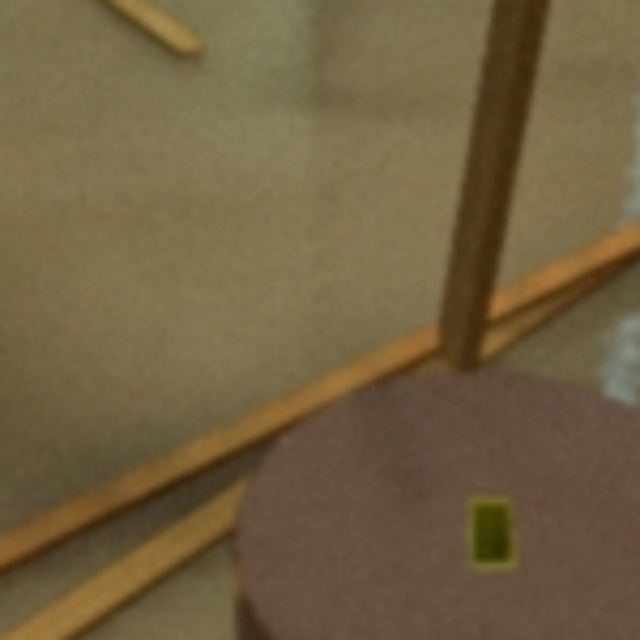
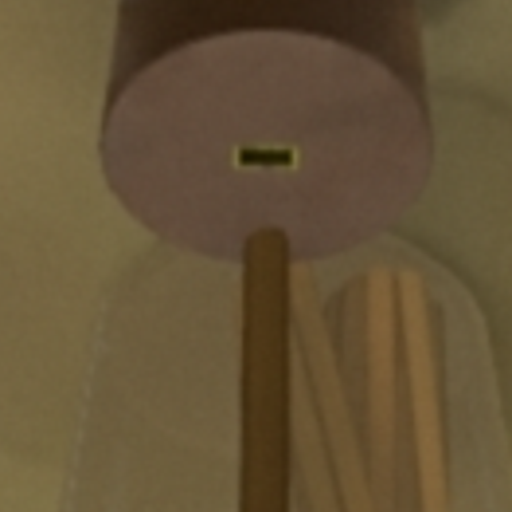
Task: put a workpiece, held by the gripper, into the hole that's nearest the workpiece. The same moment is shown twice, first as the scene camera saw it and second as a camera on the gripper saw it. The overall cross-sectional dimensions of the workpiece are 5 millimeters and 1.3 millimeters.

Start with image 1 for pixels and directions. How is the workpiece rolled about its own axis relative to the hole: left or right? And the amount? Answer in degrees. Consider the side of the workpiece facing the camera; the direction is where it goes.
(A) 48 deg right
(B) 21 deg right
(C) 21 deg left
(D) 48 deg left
B
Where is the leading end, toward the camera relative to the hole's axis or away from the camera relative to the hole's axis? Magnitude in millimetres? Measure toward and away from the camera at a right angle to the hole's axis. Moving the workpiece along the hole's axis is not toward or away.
toward, 0.1 mm
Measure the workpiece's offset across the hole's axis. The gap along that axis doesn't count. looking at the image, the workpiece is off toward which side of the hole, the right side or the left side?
the left side
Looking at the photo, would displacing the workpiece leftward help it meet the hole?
No
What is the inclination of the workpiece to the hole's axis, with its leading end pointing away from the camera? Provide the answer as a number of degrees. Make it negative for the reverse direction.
-1
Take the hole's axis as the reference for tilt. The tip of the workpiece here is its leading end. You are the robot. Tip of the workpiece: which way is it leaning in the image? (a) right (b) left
b
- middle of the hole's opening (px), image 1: (491,532)
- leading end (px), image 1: (455,364)
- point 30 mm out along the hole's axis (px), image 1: (518,227)
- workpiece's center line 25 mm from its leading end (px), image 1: (508,72)
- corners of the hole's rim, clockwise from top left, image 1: (471,501), (509,502), (512,563), (472,562)
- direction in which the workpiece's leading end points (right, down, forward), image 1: [-0.17, 0.75, 0.64]
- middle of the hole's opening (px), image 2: (266,157)
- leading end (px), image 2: (267,230)
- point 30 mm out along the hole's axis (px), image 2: (263,332)
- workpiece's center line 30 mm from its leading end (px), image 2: (265,450)
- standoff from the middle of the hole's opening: 17.3 mm
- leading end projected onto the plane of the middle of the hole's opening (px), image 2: (268,135)
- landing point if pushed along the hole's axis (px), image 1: (444,529)
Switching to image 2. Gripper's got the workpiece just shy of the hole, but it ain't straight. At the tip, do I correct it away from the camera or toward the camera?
Away
